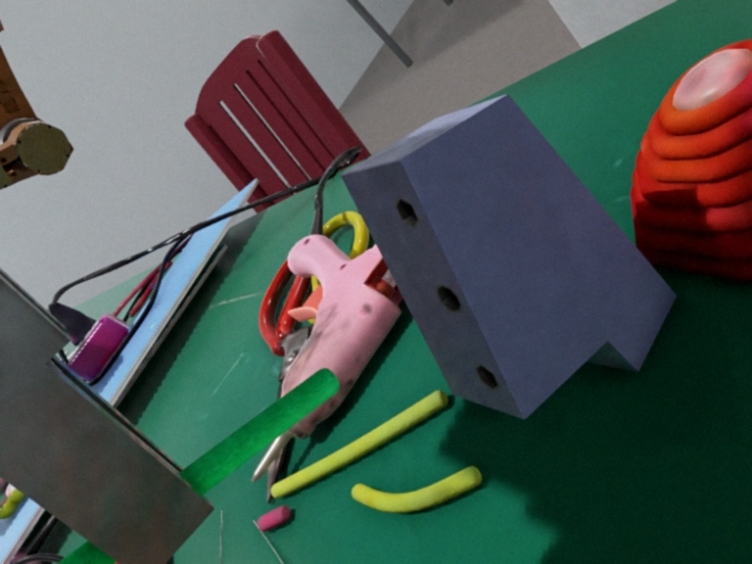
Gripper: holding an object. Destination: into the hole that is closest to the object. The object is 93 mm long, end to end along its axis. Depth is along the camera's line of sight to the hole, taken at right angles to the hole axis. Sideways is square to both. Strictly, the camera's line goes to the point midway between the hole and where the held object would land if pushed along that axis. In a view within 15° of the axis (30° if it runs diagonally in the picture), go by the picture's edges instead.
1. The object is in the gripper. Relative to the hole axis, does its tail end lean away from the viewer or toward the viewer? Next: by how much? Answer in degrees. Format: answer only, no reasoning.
Toward, 0.6°

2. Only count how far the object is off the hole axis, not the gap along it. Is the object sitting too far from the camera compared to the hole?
No

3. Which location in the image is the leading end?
(333, 376)

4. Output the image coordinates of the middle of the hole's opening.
(448, 299)

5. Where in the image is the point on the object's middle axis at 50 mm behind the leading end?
(122, 537)

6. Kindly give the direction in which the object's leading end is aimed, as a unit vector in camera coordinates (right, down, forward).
[0.75, -0.53, 0.41]

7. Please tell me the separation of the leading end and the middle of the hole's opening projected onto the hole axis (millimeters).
34.5 mm

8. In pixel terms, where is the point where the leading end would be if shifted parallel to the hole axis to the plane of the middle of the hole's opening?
(445, 291)

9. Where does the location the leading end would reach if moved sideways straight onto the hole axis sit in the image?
(338, 384)

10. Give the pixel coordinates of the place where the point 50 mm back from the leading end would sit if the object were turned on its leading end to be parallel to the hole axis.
(122, 537)

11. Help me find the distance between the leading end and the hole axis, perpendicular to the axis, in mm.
2.2 mm
